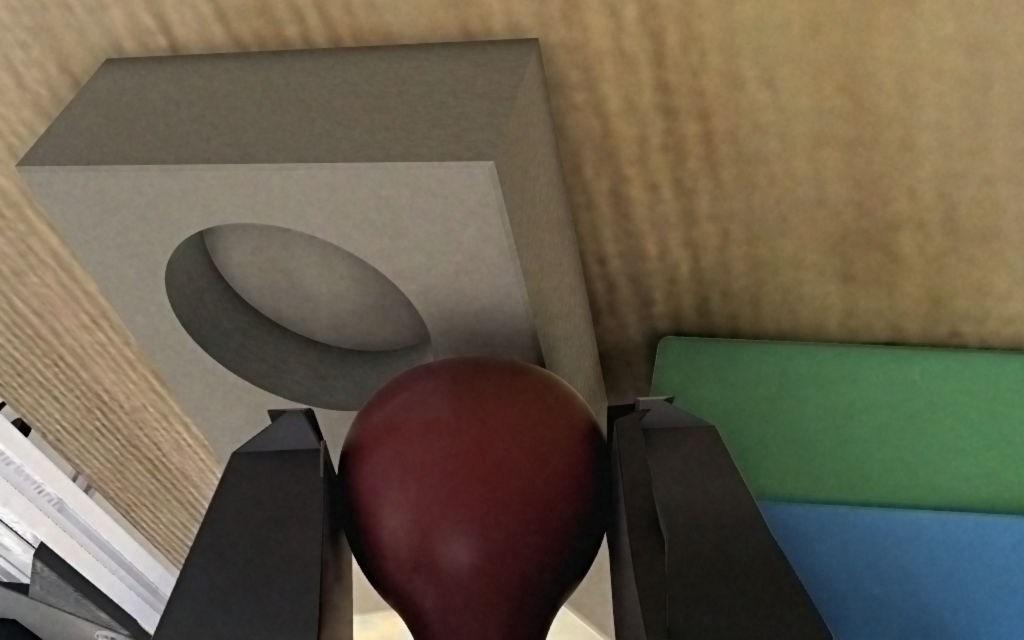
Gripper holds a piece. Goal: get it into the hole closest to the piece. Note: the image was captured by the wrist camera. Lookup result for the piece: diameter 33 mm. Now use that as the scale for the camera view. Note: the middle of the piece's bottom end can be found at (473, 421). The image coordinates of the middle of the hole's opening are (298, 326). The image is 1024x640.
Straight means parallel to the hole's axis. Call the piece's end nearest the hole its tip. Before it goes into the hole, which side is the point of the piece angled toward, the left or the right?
It's angled toward the left.

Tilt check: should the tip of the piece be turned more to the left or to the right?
right

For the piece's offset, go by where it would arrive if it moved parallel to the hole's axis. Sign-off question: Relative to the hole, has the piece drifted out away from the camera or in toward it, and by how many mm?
In toward the camera, 10.3 mm

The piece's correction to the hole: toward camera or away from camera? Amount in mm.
Away from camera, 10.3 mm.

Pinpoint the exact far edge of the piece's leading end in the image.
(443, 478)

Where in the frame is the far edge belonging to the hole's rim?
(281, 397)

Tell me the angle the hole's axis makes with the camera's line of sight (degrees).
55.0

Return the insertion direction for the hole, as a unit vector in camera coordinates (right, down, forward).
[0.22, -0.74, 0.64]

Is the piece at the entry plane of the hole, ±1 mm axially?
No

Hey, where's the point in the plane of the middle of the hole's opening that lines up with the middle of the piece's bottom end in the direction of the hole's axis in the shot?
(494, 353)
